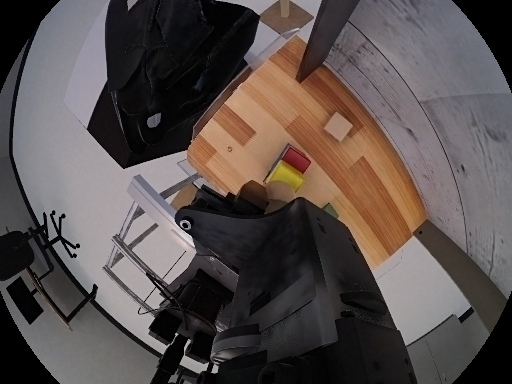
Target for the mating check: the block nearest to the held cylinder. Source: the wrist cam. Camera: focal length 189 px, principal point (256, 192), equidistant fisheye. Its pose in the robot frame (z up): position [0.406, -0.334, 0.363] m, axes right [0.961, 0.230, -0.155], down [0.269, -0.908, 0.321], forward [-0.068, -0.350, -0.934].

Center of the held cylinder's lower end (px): (277, 196)
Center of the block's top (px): (284, 184)
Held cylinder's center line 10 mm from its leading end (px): (276, 202)
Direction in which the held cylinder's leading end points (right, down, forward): [0.13, -0.47, 0.87]
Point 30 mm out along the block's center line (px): (283, 194)

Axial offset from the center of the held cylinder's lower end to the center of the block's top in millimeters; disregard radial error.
Unclear at this size: probably 28 to 47 mm. A closer look would help.
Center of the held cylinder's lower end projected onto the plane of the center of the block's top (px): (278, 184)

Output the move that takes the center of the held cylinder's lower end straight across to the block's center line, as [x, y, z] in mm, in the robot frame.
[4.9, 1.8, 0.0]

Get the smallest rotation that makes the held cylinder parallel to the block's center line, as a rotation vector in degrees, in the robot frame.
[-9, -3, 0]

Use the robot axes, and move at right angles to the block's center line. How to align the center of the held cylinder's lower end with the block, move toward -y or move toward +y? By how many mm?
2 mm +y

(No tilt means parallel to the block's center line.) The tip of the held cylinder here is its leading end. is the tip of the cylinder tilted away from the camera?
no

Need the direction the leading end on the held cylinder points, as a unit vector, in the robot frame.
[-0.06, 0.16, -0.99]

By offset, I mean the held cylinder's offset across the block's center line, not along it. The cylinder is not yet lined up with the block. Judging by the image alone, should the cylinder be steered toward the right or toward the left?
Toward the right
